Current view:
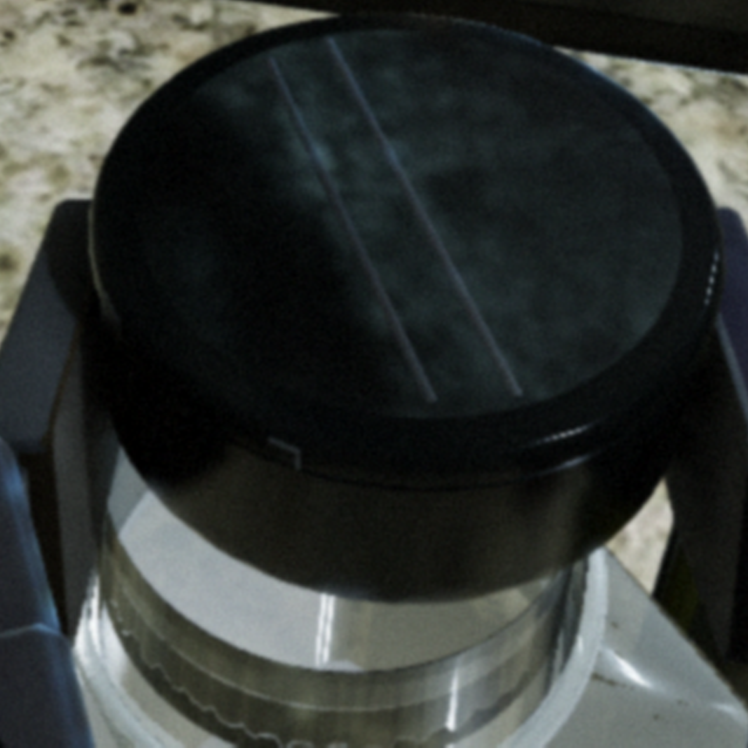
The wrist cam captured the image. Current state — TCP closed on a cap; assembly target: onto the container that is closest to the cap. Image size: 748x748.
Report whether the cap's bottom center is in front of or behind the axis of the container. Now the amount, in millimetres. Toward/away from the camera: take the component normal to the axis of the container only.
5 mm behind
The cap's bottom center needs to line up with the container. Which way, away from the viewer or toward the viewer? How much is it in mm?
5 mm toward
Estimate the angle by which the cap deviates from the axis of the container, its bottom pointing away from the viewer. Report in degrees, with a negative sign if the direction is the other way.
1
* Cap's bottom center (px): (393, 344)
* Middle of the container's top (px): (344, 446)
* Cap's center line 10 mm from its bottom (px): (400, 272)
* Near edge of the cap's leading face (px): (372, 607)
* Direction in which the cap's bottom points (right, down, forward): [-0.05, 0.77, 0.64]
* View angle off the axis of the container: 38°
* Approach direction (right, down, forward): [-0.05, 0.78, 0.62]
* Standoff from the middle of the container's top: 9 mm
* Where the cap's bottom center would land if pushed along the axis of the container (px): (386, 405)
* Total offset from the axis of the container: 7 mm
